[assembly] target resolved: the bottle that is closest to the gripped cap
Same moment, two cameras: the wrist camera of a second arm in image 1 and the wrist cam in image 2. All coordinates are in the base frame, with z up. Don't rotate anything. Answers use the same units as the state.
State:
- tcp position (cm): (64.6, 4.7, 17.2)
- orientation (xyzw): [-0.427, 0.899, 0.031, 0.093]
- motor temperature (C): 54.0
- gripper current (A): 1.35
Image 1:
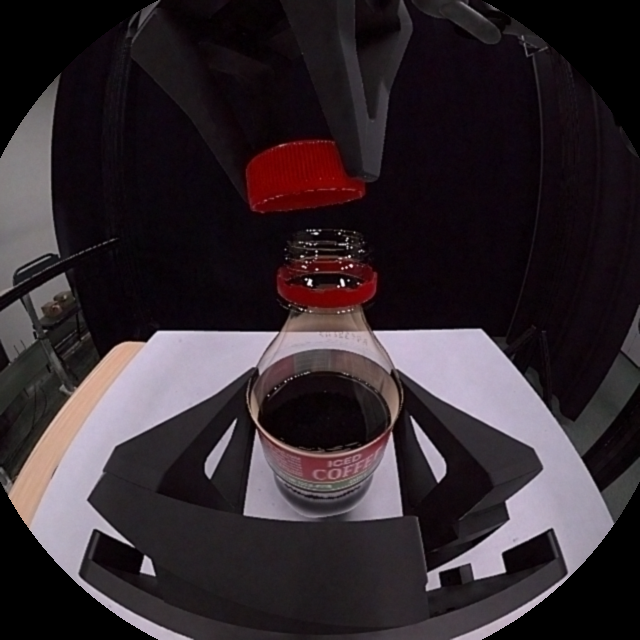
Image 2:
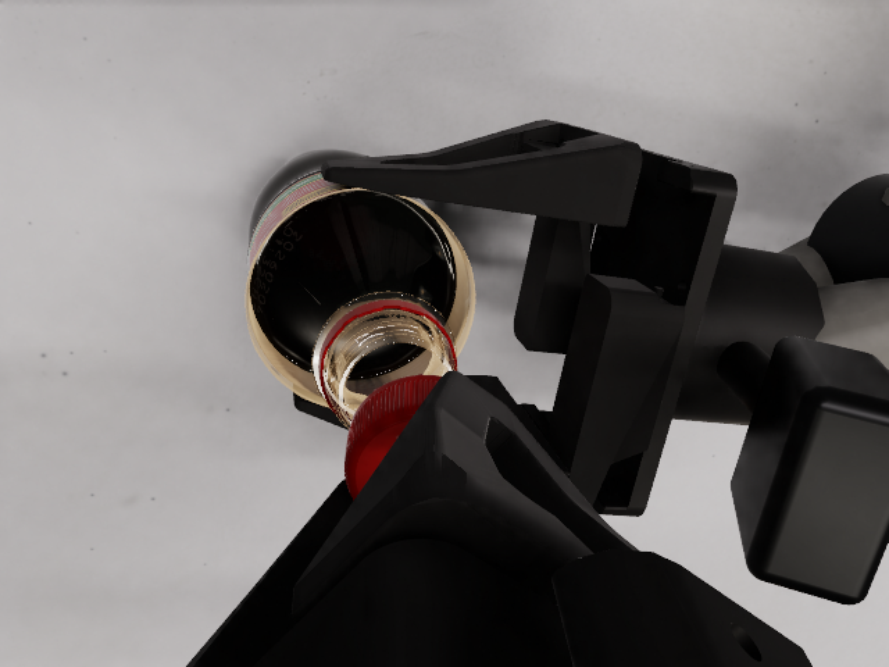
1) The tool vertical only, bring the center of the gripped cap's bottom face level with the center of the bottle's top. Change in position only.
(0.0, 0.0, -1.0)
